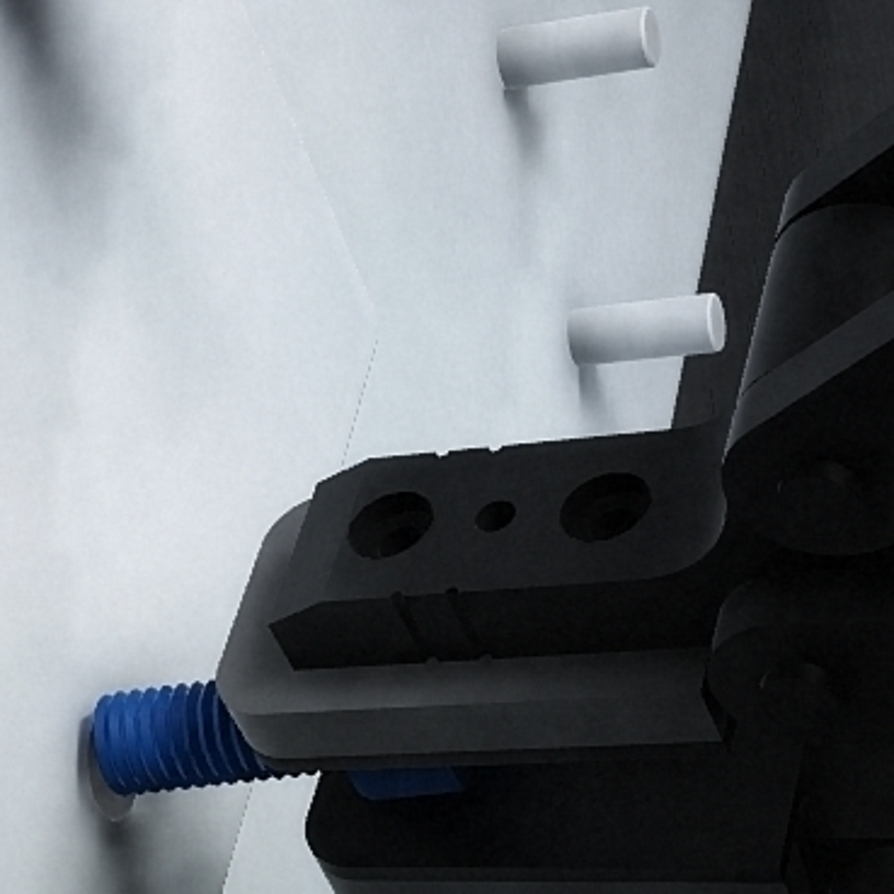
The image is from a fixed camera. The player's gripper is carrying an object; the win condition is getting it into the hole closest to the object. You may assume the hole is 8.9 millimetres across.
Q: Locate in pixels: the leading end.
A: (113, 744)

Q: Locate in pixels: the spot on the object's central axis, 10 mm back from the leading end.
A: (232, 730)

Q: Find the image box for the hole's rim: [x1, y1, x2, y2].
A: [89, 706, 139, 819]

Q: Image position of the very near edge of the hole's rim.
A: (89, 764)

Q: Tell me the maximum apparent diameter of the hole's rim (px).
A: 113 px

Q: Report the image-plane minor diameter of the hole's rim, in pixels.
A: 49 px

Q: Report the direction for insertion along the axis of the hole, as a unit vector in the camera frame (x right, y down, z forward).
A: [-0.88, 0.08, 0.47]

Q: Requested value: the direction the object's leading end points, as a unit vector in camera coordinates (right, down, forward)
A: [-0.90, 0.14, 0.41]

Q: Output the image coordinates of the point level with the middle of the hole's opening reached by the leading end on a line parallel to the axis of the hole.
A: (94, 745)

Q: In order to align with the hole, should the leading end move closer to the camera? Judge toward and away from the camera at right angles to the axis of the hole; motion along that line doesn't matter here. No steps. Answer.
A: No

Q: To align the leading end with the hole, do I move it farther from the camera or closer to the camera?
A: Farther

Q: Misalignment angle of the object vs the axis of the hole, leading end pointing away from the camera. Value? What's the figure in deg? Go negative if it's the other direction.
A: -4

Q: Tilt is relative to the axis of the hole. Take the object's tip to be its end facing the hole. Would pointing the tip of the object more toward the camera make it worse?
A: Yes

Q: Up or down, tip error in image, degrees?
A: Down 3°
